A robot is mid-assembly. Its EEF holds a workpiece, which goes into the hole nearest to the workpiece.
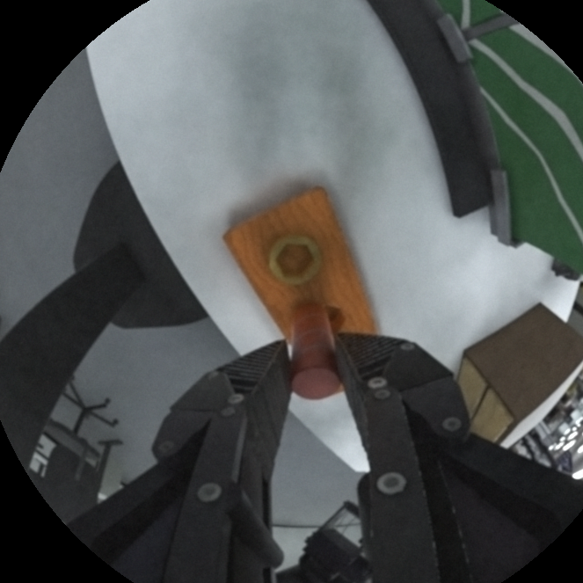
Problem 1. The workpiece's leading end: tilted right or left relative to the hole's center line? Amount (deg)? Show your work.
Leading end at [310, 317]
50 mm back along its center line: [314, 365]
If it were straight, that would be at [323, 370]
The difference has a component of 7.4 px left
At about 1.93 px/mm, that's 7.4 / 1.93 = 3.8 mm
Its rear end leans asin(3.8 / 50) = 4° that way, so its leading end points right
=> right, 4 deg
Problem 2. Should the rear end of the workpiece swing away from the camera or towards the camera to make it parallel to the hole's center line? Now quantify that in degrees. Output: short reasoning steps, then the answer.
Leading end at [310, 317]
50 mm back along its center line: [314, 365]
If it were straight, that would be at [323, 370]
The difference has a component of 7.0 px towards the camera
At about 1.27 px/mm, that's 7.0 / 1.27 = 5.5 mm
Its rear end leans asin(5.5 / 50) = 6° that way, so its leading end points away from the camera
=> away, 6 deg
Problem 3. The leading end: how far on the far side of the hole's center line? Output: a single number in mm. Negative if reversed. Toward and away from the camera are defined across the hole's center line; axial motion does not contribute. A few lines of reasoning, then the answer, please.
Leading end at [310, 317], hole at [326, 321]
Gap along the axis ≈ 2.0 mm
Pushed straight in, it lands at [309, 315]
Its miss has a component of 10.2 px towards the camera
Scale that way ≈ 1.13 px/mm
Offset = 10.2 / 1.13 = 9.0 mm
=> -9.0
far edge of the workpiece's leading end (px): [314, 331]
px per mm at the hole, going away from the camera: 1.1
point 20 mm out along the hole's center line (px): [332, 339]
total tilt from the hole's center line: 8 deg
